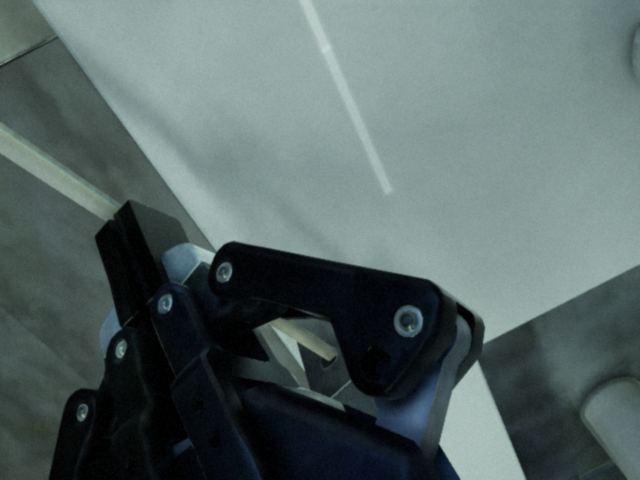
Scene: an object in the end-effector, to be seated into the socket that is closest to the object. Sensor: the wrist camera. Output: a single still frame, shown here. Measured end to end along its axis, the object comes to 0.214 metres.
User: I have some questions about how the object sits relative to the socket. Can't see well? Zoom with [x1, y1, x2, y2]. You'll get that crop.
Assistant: [270, 300, 370, 400]
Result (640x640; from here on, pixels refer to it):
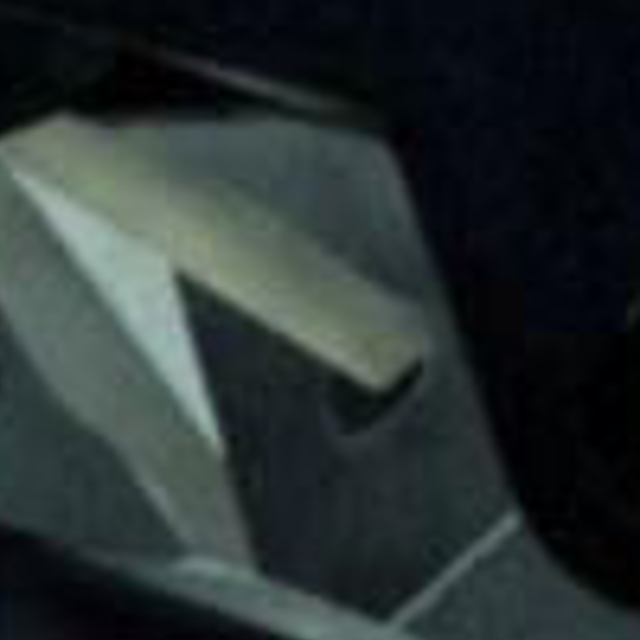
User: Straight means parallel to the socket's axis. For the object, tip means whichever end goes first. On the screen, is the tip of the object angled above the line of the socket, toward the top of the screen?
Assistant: No
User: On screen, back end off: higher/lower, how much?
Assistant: Higher, 3°
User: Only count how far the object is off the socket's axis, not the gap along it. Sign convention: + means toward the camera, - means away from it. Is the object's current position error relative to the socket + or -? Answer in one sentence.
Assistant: The error is +.
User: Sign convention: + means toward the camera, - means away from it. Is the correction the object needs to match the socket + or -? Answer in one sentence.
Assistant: The correction is -.
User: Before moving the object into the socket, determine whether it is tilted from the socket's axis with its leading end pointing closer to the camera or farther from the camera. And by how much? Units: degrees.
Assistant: Farther, 1 degree
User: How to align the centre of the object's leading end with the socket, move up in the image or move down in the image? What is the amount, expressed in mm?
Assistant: Down, 2 mm
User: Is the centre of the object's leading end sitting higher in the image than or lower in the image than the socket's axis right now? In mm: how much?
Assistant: Higher, 2 mm
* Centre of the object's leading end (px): (393, 349)
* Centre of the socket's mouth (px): (375, 375)
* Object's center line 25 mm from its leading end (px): (123, 170)
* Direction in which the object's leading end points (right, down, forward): [0.66, 0.54, 0.52]
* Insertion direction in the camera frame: [0.70, 0.50, 0.51]
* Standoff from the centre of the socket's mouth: 4 mm
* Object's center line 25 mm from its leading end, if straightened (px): (108, 186)
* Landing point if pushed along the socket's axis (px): (432, 371)
